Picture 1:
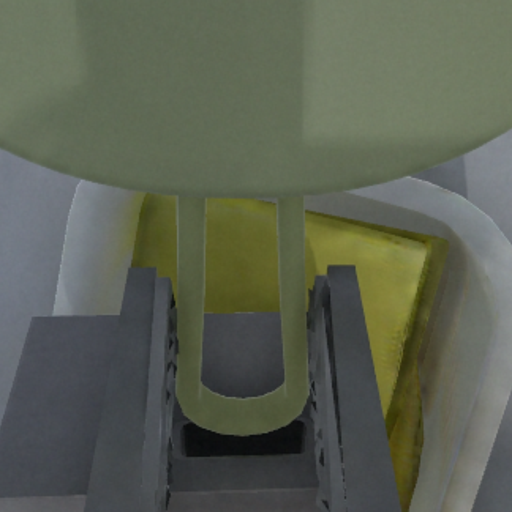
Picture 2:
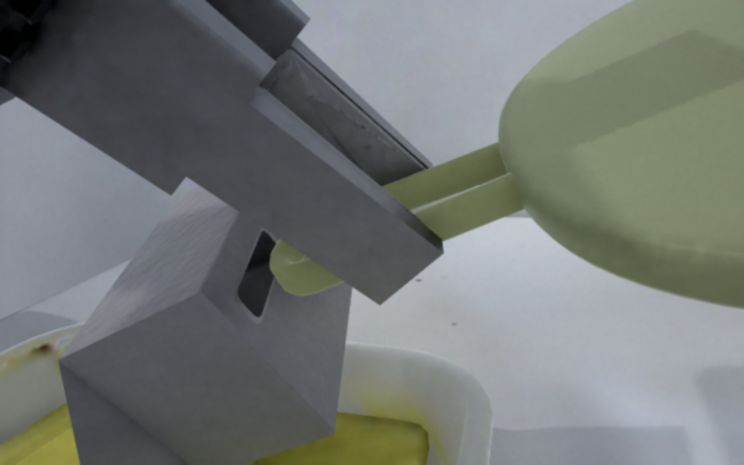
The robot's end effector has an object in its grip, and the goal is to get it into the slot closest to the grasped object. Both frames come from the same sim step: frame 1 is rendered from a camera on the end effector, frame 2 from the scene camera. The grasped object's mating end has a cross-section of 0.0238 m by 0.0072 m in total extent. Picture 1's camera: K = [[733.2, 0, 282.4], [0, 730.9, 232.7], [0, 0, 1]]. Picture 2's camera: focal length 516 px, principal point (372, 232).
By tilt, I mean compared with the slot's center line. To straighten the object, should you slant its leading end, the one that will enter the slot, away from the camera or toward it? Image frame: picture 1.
away
